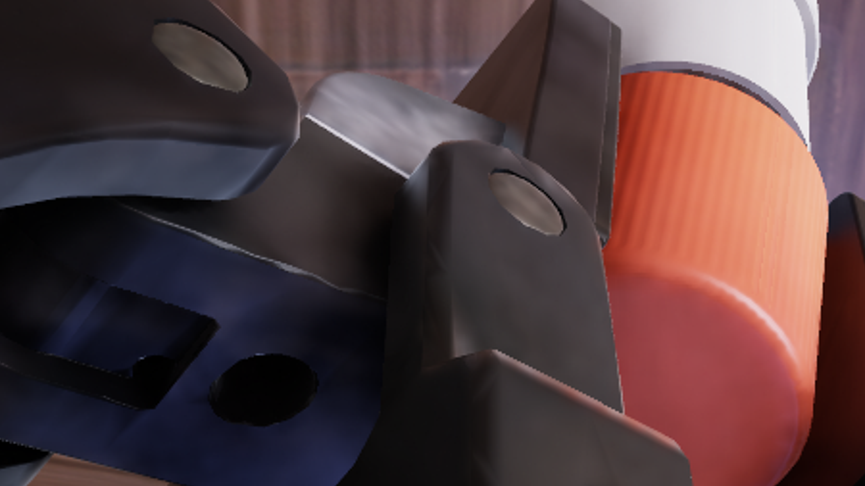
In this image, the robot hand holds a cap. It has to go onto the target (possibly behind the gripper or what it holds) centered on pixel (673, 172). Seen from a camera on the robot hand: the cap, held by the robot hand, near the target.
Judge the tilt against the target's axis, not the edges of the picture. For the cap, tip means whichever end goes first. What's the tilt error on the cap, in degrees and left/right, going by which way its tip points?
5° right
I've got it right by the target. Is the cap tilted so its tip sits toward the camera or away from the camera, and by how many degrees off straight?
Tip away from the camera, 6°
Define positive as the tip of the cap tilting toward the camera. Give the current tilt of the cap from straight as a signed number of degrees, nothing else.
-6
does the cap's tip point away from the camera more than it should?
yes
